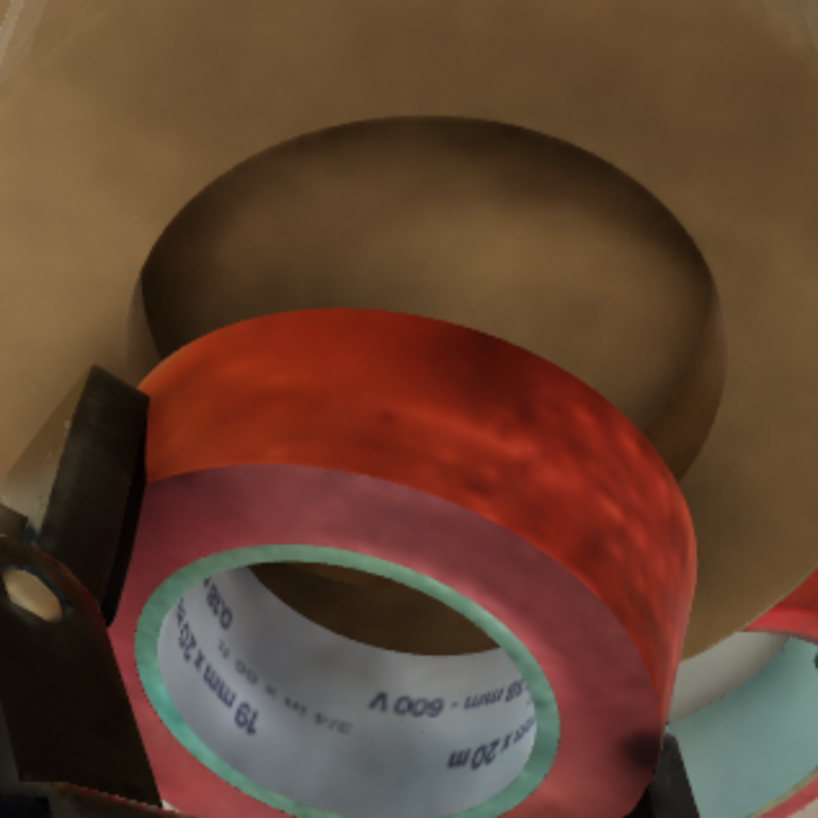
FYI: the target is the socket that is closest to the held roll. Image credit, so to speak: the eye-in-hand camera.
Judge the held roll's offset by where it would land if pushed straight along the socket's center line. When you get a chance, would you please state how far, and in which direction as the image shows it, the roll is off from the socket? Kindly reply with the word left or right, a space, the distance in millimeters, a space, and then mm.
left 2.4 mm
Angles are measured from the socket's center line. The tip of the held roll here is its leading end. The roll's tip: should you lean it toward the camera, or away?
away
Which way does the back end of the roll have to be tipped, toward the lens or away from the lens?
Toward the lens
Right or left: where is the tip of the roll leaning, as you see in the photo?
right
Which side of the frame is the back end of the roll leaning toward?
Left
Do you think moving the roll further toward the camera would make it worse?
No
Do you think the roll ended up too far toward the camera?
No
